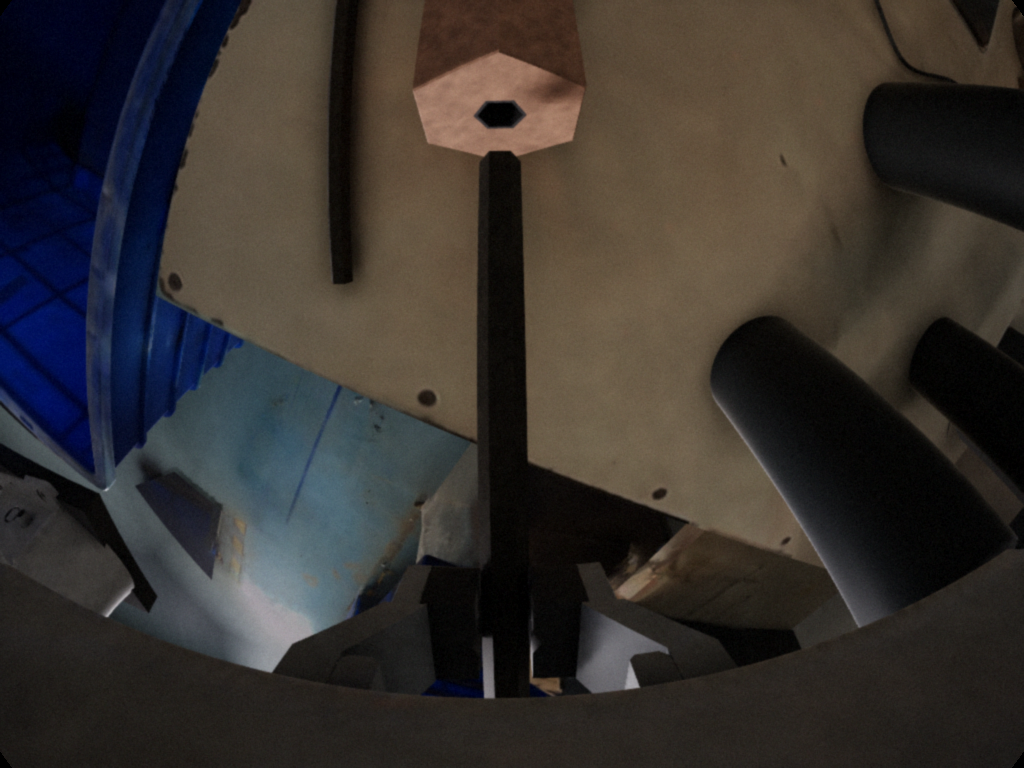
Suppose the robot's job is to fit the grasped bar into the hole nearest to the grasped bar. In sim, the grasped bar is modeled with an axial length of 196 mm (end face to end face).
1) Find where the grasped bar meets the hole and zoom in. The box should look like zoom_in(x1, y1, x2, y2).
zoom_in(360, 40, 600, 280)
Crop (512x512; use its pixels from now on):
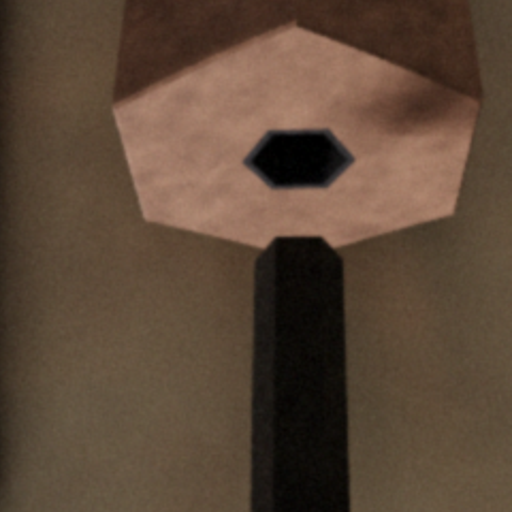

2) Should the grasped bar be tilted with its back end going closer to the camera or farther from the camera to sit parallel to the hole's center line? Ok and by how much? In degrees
farther, 5 degrees

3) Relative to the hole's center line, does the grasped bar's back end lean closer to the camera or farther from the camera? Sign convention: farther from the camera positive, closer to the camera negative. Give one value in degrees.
-5

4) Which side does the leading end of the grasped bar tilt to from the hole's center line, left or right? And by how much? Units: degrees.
right, 1 degree
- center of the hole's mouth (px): [298, 160]
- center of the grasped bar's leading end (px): [298, 259]
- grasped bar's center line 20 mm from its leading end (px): [299, 404]
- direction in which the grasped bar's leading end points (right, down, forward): [-0.01, -0.99, 0.15]
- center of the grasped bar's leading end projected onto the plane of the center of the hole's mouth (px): [297, 160]
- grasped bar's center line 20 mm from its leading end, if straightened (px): [301, 412]
